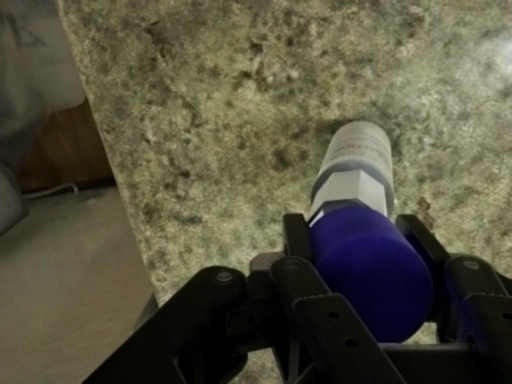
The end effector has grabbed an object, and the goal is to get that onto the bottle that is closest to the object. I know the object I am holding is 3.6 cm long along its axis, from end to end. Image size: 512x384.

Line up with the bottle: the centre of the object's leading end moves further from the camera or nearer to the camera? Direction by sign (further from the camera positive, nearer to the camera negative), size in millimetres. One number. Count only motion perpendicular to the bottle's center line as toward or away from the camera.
-3.6
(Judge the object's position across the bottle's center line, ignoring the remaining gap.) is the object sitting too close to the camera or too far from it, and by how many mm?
too far from the camera, 3.6 mm
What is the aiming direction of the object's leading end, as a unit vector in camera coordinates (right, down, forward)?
[0.01, -0.25, 0.97]
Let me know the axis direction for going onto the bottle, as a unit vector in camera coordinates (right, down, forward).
[0.24, -0.35, 0.90]
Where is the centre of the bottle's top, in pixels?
(345, 235)
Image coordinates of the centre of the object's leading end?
(351, 254)
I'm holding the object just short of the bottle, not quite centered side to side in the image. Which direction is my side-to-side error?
Rightward.
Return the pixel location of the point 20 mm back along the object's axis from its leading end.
(363, 279)
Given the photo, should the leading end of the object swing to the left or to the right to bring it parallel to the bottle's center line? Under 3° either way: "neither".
Right
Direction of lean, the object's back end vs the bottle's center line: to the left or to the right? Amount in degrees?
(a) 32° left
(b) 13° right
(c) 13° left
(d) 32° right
b
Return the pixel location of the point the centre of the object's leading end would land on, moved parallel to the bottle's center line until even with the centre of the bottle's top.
(352, 245)
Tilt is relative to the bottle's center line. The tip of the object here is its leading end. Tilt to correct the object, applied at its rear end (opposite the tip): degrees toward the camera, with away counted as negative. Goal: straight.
-7°
